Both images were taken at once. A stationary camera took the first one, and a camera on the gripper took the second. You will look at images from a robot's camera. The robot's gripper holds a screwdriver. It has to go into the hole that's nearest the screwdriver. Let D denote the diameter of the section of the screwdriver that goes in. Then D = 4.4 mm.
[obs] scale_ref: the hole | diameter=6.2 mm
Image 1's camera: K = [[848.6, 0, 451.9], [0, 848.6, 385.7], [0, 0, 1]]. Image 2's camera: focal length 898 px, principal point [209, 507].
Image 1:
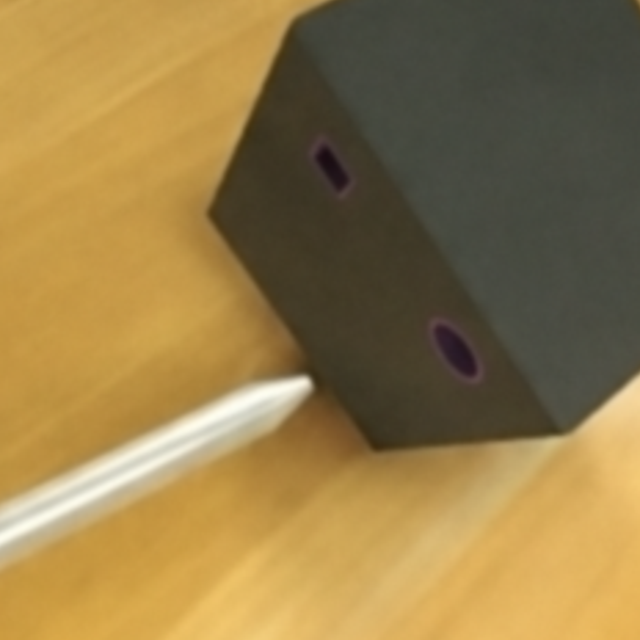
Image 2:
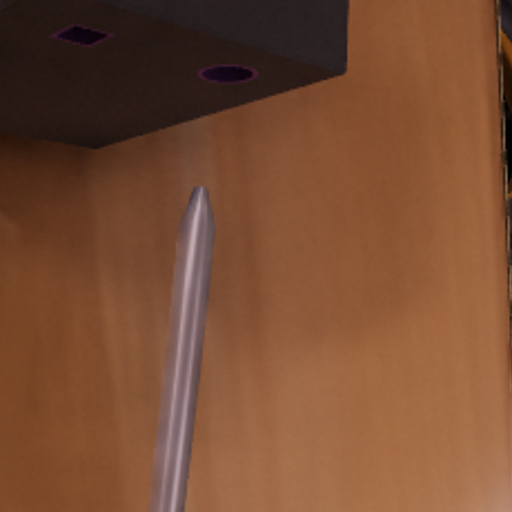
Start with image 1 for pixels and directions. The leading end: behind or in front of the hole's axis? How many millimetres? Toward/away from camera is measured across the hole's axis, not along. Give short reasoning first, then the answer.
Image 1: leading end at [308, 383], hole at [455, 351]
Image 2: leading end at [201, 188], hole at [227, 74]
Let g be the gap along the axis, d the offset away from image 1's camera, and s the offset downward in image 1
s ≈ -5.6 mm
In image 1 it looks 11.8 mm out along the axis: 0.92 g + 0.4 d + 0.01 s = 11.8
In image 2 it looks -3.0 mm across the axis (right is positive): -0.58 d + 0.81 s = -3.0
Solving: g = 14.0 mm, d = -2.6 mm
Answer: 2.6 mm in front
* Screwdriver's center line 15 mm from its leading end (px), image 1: [144, 464]
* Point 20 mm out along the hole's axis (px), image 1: [288, 477]
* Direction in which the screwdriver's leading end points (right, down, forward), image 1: [0.80, -0.43, 0.41]
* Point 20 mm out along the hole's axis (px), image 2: [226, 245]
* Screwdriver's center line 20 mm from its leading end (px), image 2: [182, 357]
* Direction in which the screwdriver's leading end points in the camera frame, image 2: [0.11, -0.99, -0.06]
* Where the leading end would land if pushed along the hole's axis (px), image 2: [201, 60]
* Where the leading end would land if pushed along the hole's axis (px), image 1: [429, 297]
